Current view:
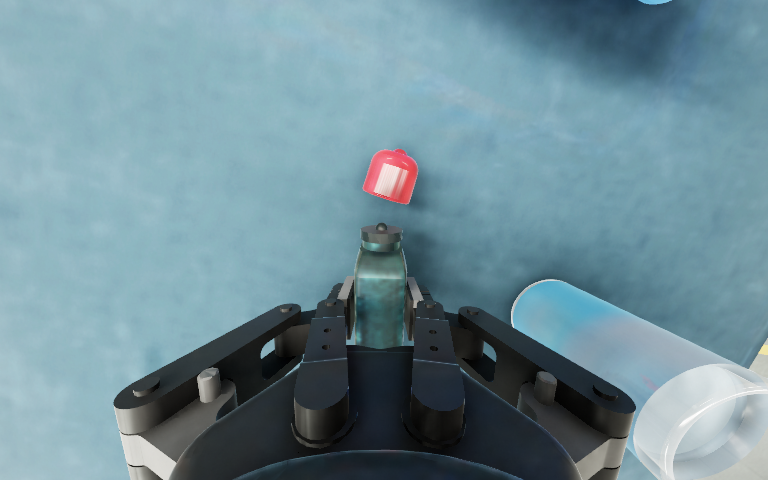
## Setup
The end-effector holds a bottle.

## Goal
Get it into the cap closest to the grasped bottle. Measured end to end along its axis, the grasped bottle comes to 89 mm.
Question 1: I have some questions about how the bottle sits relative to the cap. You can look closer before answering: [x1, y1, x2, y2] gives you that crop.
[250, 170, 470, 390]
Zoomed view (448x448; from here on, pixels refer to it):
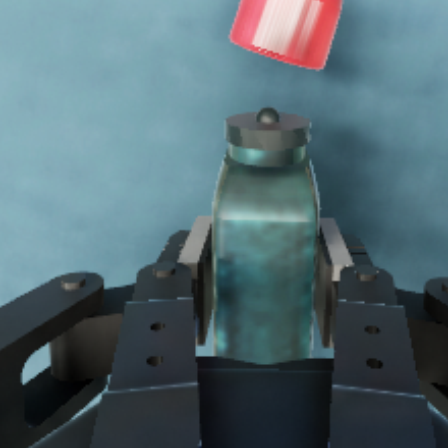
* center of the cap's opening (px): (276, 55)
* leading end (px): (268, 106)
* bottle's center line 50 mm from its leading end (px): (264, 270)
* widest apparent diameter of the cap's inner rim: 85 px
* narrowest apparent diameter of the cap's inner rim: 6 px
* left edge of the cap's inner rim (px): (234, 42)
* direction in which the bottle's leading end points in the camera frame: [0.02, -0.96, -0.27]
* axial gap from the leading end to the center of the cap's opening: 13.1 mm
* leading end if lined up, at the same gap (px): (262, 98)
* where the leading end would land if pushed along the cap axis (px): (283, 60)

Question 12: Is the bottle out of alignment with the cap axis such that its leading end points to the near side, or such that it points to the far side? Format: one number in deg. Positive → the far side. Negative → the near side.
-1.7

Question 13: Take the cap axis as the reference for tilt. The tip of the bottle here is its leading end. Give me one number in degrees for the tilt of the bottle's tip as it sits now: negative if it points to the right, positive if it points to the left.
+16.0°

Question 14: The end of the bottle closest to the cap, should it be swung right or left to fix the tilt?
It should be swung right.
